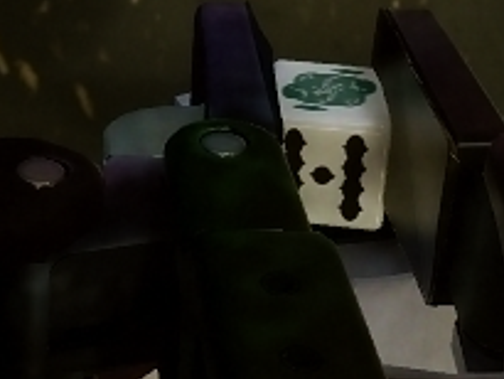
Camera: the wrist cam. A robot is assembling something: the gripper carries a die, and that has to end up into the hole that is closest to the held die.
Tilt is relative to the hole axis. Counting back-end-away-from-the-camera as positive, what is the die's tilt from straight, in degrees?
-10 degrees
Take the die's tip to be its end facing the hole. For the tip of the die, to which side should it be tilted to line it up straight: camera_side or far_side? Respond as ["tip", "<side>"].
["tip", "camera_side"]
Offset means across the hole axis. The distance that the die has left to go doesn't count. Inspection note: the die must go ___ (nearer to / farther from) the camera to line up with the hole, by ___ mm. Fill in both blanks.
Farther from, 4.6 mm
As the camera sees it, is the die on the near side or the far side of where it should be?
the near side
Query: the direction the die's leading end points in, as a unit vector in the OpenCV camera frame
[0.01, 0.89, 0.46]
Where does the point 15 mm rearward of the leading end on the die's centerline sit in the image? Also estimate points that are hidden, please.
(330, 96)
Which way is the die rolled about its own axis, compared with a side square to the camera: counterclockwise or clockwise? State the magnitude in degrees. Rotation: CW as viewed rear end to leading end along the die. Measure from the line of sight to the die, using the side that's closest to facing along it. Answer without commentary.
0°
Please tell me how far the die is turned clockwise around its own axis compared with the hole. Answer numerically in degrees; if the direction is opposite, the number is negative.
+26
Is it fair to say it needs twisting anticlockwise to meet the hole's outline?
Yes
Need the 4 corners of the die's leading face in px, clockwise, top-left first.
(267, 157), (383, 169), (381, 235), (256, 221)
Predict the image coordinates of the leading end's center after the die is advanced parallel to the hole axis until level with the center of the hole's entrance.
(319, 225)
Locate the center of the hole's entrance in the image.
(319, 212)
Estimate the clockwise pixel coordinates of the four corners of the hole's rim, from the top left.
(239, 193), (350, 183), (404, 232), (284, 244)
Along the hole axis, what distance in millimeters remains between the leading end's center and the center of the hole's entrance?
4.6 mm
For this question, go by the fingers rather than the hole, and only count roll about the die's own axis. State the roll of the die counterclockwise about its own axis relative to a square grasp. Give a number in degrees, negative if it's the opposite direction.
-11
